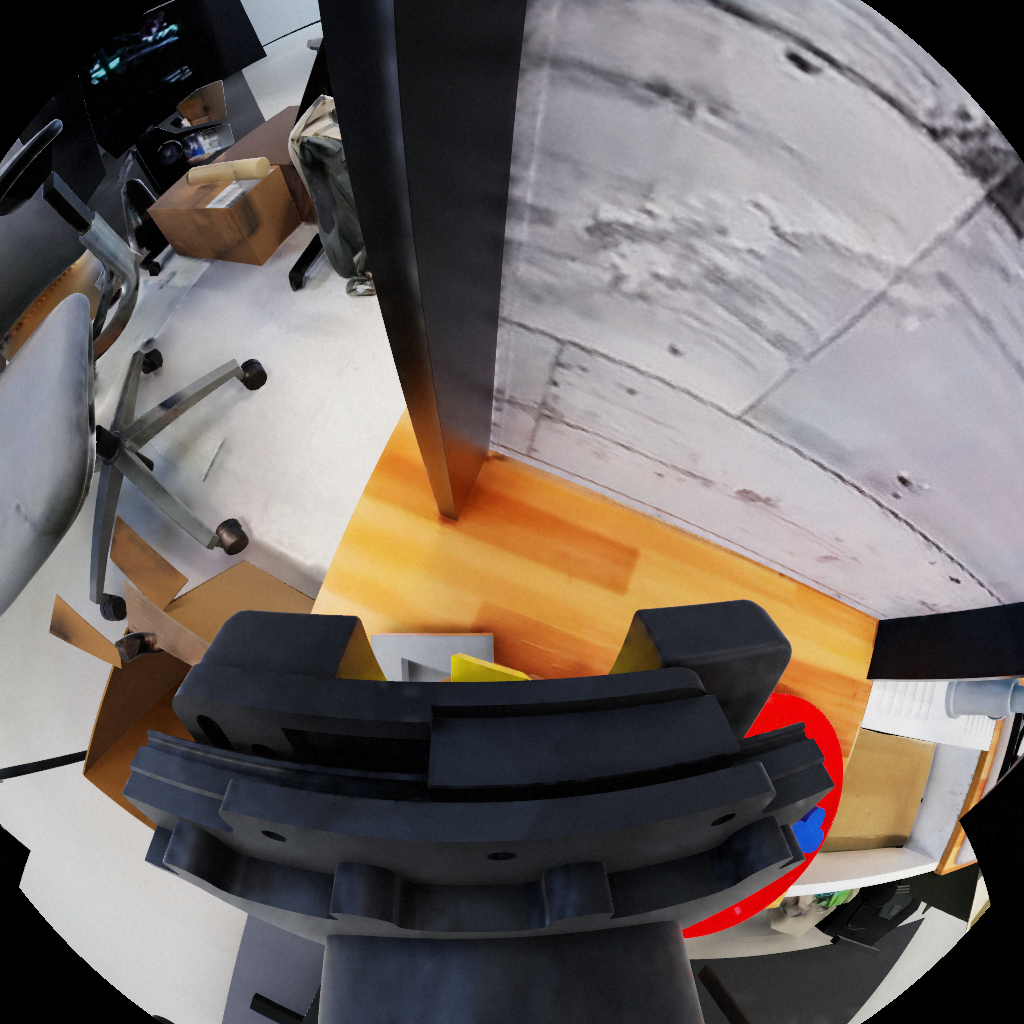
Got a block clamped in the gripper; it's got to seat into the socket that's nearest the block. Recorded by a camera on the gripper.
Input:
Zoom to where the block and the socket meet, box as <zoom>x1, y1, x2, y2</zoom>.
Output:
<zoom>340, 500, 680, 840</zoom>
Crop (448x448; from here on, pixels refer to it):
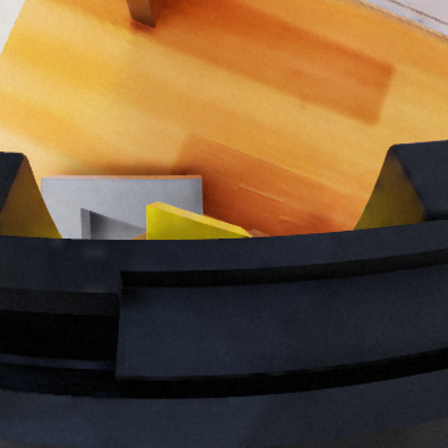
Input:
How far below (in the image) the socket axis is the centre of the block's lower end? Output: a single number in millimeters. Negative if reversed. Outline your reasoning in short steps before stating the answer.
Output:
Leading end at (201,273), socket at (123,275)
Gap along the axis ≈ 28.6 mm
Pushed straight in, it lands at (199,256)
Its miss has a component of 20.5 px up in the image
Scale that way ≈ 2.57 px/mm
Offset = 20.5 / 2.57 = 8.0 mm
Answer: -8.0
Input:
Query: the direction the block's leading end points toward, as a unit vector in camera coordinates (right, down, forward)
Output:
[-0.05, 0.30, 0.95]
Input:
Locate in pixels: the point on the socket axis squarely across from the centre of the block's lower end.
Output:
(113,295)
